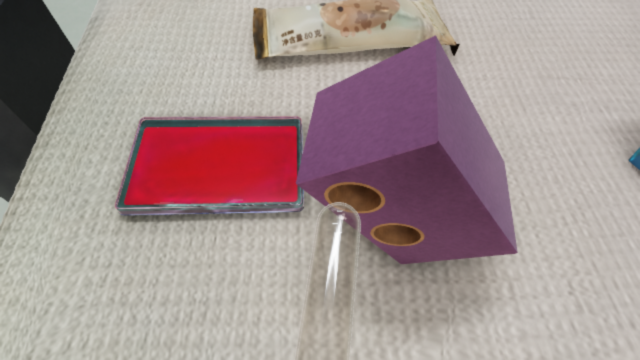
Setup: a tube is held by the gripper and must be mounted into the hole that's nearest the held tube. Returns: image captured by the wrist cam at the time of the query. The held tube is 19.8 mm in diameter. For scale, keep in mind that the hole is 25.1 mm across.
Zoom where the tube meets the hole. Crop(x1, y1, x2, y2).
crop(210, 80, 490, 360)
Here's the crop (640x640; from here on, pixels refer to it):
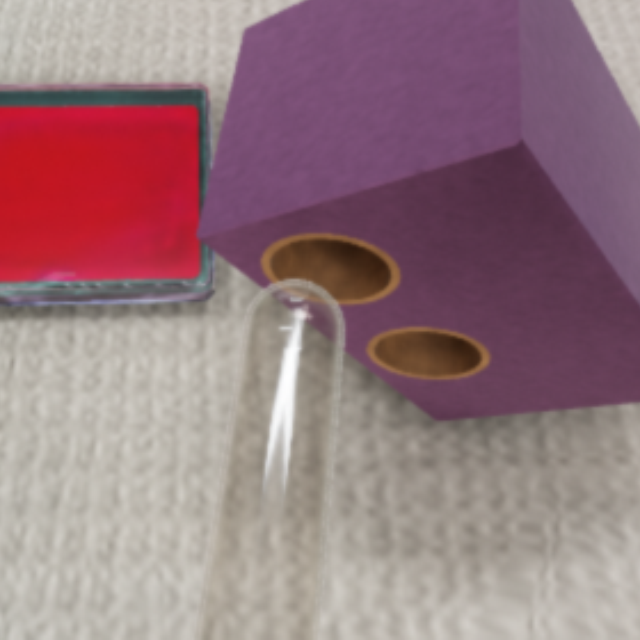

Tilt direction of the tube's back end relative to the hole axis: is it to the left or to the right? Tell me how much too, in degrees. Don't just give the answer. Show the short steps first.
Leading end at (299, 286)
50 mm back along its center line: (267, 543)
If it were straight, that would be at (261, 543)
The difference has a component of 5.9 px to the right
At about 5.93 px/mm, that's 5.9 / 5.93 = 1.0 mm
Its back end leans asin(1.0 / 50) = 1° that way, so its leading end points to the left
So: right, 1 deg

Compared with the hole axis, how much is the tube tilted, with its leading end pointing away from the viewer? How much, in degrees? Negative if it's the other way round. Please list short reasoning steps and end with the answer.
If it were straight, the tube would be seen about 62° from end-on
It's seen about 61° from end-on
Its back end leans 62 - 61 = 1° toward the viewer, so its leading end points away from the viewer
So: 1

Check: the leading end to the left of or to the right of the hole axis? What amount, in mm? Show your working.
Leading end at (299, 286), hole at (329, 271)
Gap along the axis ≈ 5.4 mm
Pushed straight in, it lands at (302, 263)
Its miss has a component of 28.0 px to the left
Scale that way ≈ 4.86 px/mm
Offset = 28.0 / 4.86 = 5.8 mm
So: left, 5.8 mm

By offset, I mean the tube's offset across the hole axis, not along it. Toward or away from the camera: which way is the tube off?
Toward the camera

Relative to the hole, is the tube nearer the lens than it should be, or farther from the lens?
Nearer
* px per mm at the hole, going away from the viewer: 2.4
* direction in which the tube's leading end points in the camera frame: [0.14, -0.83, 0.54]
